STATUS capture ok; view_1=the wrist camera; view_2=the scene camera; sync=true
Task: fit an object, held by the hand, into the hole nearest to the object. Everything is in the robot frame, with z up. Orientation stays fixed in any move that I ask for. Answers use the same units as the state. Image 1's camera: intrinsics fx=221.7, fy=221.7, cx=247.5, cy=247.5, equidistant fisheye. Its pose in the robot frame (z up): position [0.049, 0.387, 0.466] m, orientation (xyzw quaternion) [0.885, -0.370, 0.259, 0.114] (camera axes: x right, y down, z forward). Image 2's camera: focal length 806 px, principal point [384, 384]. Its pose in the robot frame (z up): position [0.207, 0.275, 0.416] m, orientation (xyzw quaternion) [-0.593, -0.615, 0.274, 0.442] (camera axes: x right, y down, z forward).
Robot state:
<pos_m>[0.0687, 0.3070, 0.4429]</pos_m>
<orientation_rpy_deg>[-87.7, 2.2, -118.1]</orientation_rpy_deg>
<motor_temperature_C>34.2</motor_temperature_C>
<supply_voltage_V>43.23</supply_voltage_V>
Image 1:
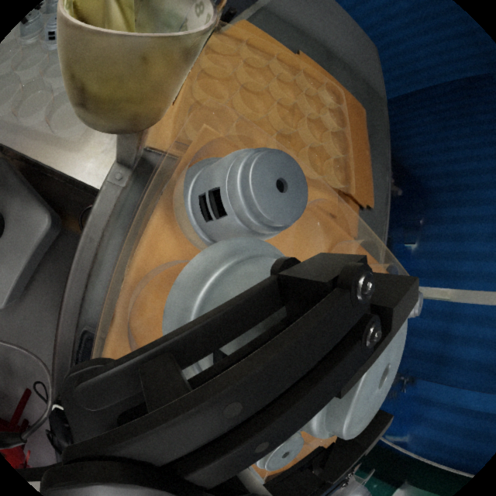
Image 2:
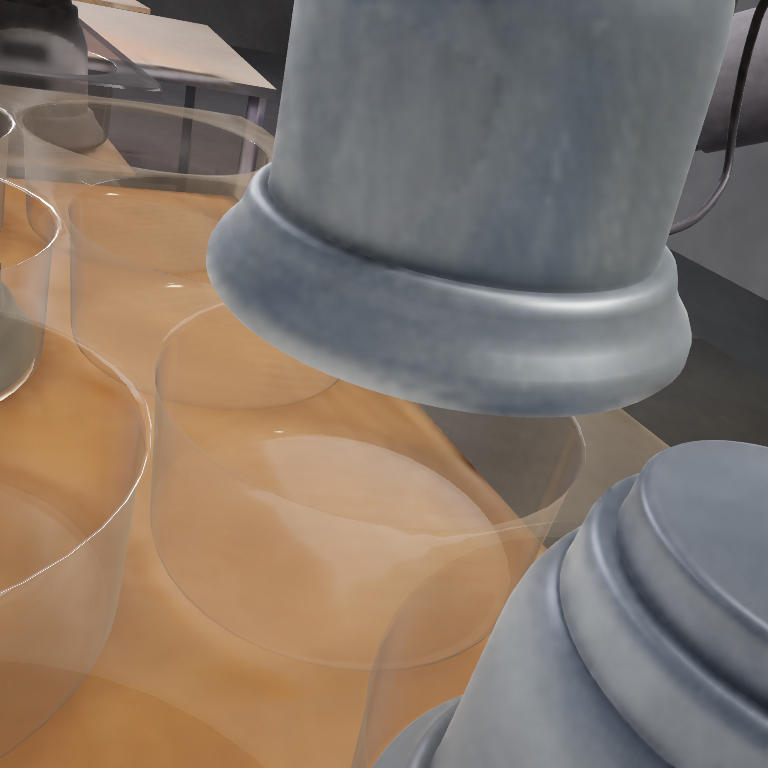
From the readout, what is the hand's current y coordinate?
0.3070 m
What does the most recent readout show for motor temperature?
34.2 C
